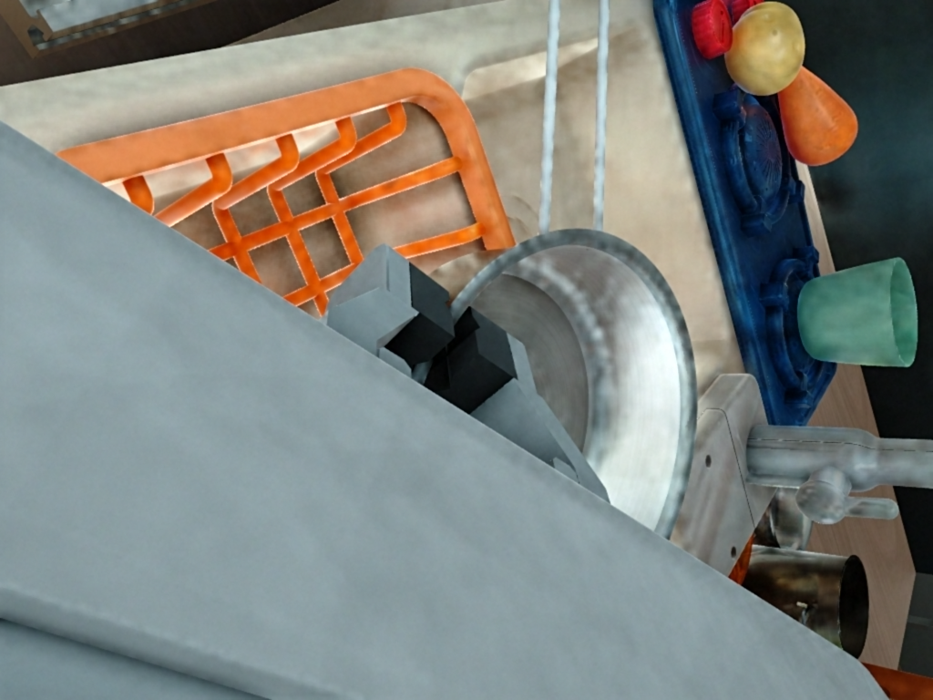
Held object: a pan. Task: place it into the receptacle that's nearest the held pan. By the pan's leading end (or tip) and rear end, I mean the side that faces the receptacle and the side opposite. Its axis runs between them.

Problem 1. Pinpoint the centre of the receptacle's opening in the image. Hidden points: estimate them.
(410, 420)
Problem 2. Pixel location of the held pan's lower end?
(485, 430)
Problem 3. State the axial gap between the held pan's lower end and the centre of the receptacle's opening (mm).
14.0 mm
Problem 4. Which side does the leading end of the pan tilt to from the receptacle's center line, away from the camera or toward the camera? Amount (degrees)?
away, 3 deg
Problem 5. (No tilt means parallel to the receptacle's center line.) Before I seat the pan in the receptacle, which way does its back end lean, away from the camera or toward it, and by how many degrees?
Toward the camera, by 3 degrees.
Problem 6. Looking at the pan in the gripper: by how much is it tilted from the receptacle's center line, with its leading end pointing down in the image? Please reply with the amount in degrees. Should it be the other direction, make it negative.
-11
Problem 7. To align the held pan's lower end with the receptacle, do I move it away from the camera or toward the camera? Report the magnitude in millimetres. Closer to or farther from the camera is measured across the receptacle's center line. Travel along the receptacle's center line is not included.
toward, 12.5 mm
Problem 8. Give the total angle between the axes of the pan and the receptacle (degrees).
11 deg
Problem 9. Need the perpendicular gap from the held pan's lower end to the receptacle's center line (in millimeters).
12.7 mm
